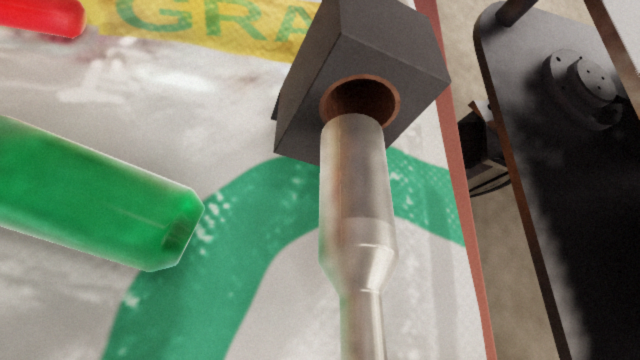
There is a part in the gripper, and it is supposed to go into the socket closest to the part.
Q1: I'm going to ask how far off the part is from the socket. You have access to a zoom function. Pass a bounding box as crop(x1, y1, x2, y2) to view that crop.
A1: crop(210, 0, 570, 360)
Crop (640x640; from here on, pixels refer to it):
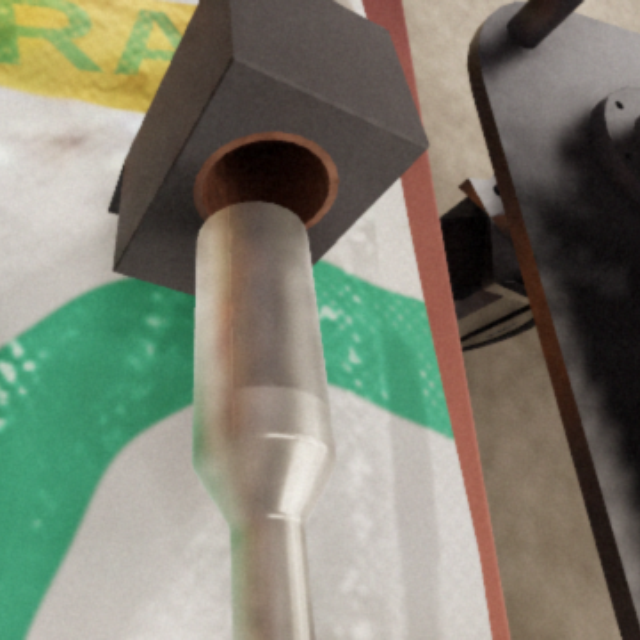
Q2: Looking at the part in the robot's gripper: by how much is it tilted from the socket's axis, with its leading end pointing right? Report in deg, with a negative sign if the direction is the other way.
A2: 0.4
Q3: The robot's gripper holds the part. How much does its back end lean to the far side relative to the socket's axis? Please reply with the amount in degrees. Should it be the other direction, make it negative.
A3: -1.5
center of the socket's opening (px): x=265, y=192
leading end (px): x=251, y=241
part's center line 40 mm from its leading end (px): x=267, y=497
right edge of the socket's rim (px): x=330, y=185
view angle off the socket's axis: 42.6 deg
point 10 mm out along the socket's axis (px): x=269, y=238
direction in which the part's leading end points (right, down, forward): [0.01, -0.80, 0.60]
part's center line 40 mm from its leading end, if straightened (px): x=270, y=501
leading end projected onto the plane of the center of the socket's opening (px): x=248, y=200
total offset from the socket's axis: 3.0 mm
